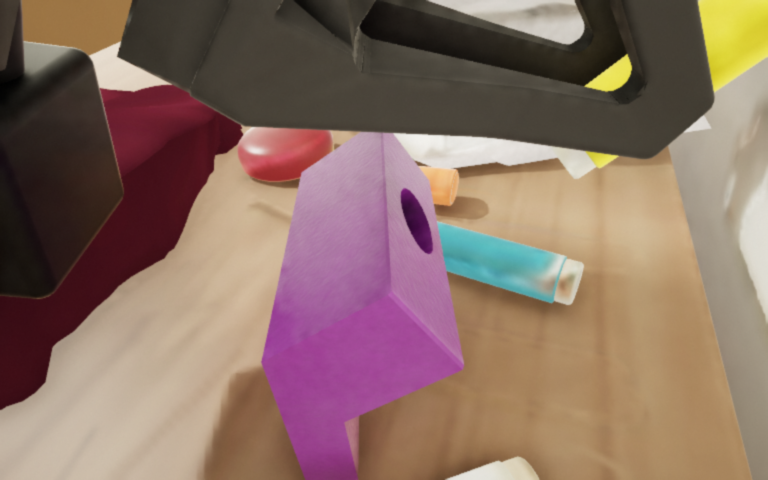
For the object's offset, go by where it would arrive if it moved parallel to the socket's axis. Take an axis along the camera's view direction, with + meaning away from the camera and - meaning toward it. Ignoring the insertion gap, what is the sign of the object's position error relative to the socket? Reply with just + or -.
+
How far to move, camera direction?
1.6 mm toward the camera.
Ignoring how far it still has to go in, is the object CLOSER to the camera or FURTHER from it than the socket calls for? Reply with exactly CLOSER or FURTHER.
FURTHER
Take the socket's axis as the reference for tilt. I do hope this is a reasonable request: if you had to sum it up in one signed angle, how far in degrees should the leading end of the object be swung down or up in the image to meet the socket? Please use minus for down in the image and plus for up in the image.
+6°
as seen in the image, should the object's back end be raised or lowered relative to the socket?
it should be lowered.
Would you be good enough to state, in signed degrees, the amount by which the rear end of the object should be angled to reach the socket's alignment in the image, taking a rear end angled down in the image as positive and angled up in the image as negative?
+6°
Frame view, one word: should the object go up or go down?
up
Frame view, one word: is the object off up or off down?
down
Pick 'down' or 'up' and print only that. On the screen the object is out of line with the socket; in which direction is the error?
down
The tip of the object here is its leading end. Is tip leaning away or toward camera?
away
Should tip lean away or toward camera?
toward
